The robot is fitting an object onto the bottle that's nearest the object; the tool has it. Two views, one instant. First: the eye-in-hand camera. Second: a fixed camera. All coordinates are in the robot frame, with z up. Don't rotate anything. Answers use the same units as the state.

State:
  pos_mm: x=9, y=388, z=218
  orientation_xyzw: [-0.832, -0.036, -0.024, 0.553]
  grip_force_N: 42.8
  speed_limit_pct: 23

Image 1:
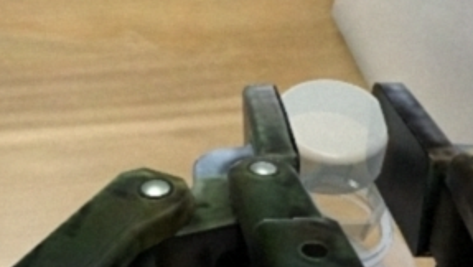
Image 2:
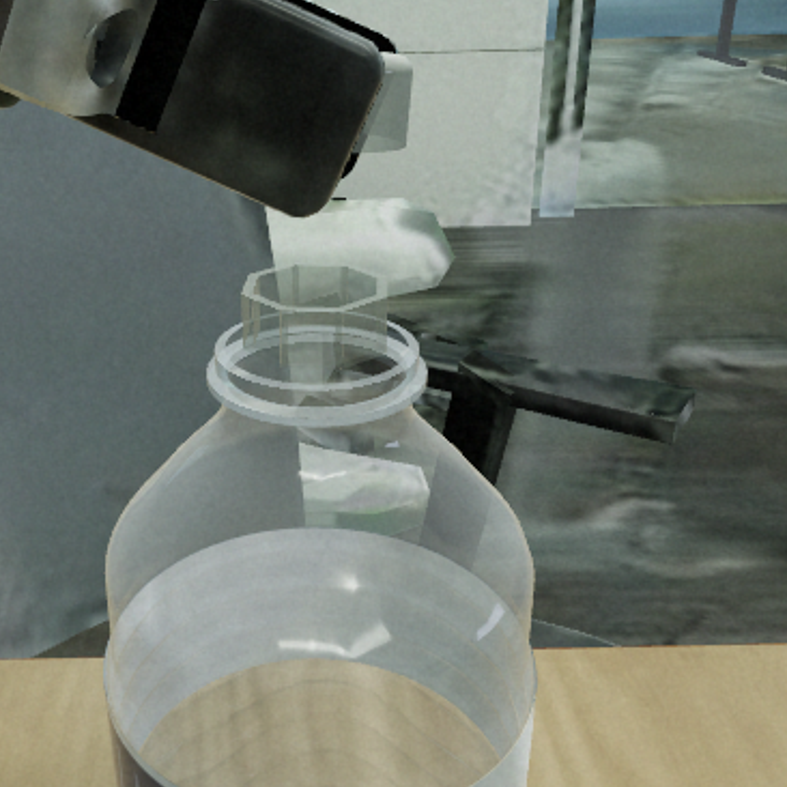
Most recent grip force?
42.8 N

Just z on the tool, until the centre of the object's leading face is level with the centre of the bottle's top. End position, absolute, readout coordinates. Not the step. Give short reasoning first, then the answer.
Now at x=9, y=388, z=218
Move by x=0, y=0, z=-17
x: 9 + 0 = 9
y: 388 + 0 = 388
z: 218 - 17 = 201
Answer: x=9, y=388, z=201

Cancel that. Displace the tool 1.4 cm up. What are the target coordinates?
x=9, y=388, z=232
